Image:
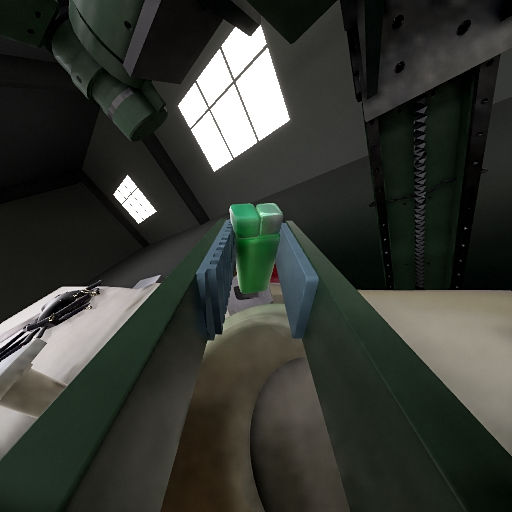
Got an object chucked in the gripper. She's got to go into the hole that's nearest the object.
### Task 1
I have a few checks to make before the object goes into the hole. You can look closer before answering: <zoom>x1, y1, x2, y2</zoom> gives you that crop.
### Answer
<zoom>200, 200, 330, 330</zoom>
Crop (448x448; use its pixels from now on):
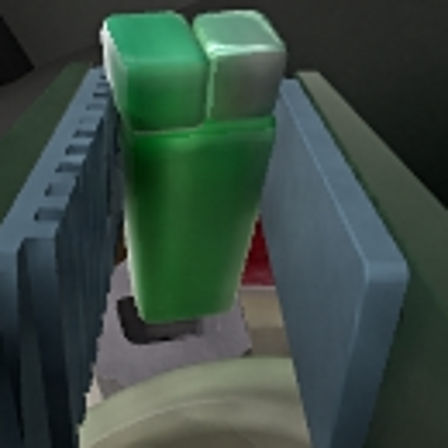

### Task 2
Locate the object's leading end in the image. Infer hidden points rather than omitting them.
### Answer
(182, 302)

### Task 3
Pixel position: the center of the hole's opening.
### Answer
(167, 315)

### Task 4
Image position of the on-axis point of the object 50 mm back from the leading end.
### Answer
(195, 175)

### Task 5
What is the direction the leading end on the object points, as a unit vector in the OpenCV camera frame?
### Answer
[-0.06, 0.56, 0.83]

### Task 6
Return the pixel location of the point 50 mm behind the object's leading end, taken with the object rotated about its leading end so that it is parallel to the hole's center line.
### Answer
(191, 176)

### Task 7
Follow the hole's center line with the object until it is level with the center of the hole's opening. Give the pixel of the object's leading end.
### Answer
(180, 325)

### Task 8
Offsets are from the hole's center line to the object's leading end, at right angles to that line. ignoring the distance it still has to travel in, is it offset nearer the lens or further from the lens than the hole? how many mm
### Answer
nearer the lens, 2.5 mm

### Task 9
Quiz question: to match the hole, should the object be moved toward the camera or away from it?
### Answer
Away from it

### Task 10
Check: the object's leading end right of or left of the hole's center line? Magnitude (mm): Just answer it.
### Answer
right, 3.5 mm

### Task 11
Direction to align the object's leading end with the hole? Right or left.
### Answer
left
